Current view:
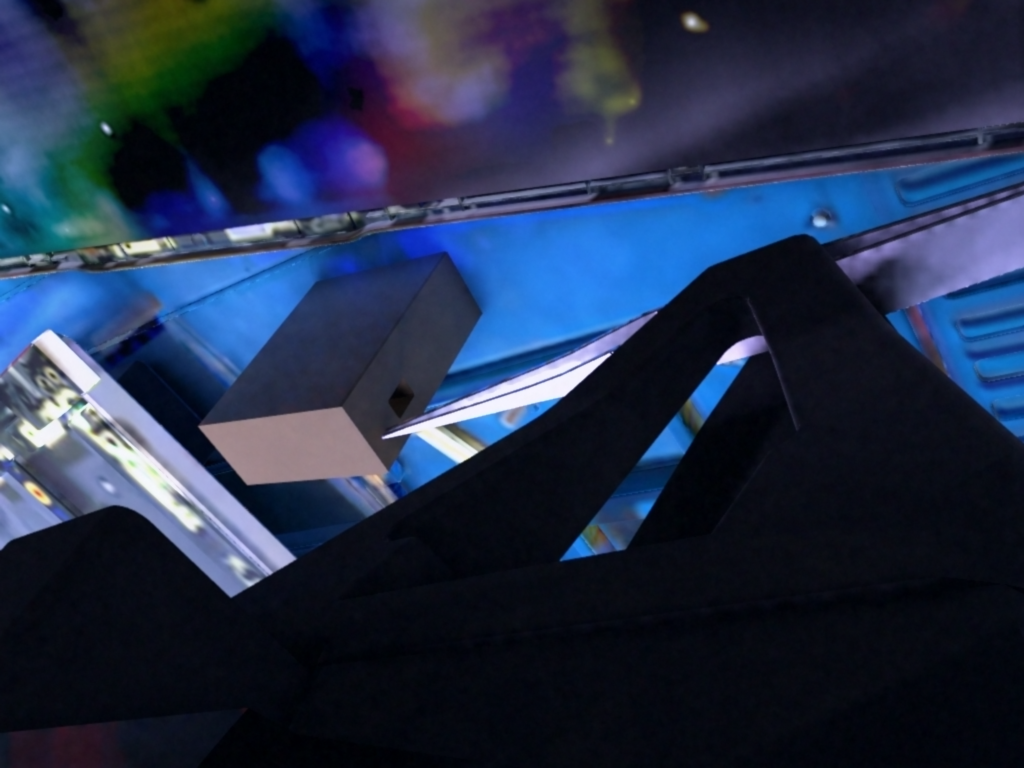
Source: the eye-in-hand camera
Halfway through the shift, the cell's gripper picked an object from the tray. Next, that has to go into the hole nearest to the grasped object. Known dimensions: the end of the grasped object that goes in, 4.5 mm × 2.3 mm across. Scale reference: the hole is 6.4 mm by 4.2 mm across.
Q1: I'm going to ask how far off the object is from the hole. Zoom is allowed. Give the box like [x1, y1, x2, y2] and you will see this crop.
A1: [340, 360, 550, 570]
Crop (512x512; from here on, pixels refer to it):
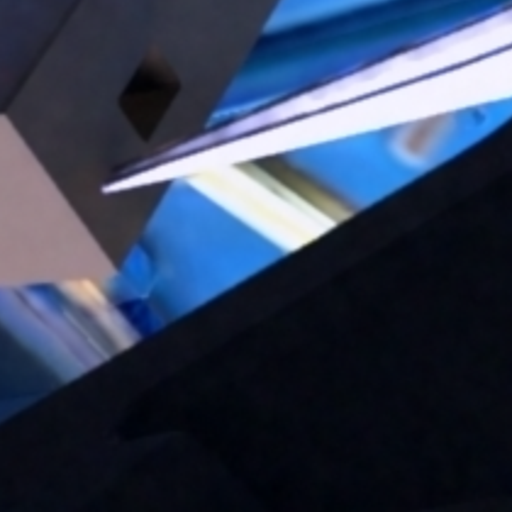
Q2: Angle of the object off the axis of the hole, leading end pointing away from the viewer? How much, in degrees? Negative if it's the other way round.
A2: +2.8
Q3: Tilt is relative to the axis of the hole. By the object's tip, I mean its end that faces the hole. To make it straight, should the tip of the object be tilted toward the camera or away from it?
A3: The tip should be tilted 2.8° toward the camera.
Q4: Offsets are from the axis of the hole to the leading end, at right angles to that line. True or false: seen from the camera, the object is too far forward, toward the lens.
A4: True
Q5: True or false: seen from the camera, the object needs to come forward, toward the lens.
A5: False
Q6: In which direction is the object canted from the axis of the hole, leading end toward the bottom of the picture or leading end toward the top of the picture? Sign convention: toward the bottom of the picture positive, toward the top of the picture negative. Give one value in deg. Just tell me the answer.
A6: +8.9
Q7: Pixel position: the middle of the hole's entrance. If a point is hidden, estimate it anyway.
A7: (150, 93)
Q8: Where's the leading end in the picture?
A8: (110, 179)
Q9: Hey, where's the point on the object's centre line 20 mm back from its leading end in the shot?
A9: (331, 106)
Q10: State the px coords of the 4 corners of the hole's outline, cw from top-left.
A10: (154, 41), (183, 84), (145, 145), (115, 101)
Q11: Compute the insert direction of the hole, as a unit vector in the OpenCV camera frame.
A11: [-0.83, 0.11, 0.54]
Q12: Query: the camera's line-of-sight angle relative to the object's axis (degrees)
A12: 47.0 degrees
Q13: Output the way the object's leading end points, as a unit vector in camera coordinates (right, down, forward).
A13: [-0.78, 0.26, 0.57]
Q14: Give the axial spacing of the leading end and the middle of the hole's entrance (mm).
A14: 0.4 mm
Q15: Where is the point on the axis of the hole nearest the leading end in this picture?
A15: (154, 92)
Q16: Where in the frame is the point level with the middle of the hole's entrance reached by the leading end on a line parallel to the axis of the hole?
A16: (106, 179)
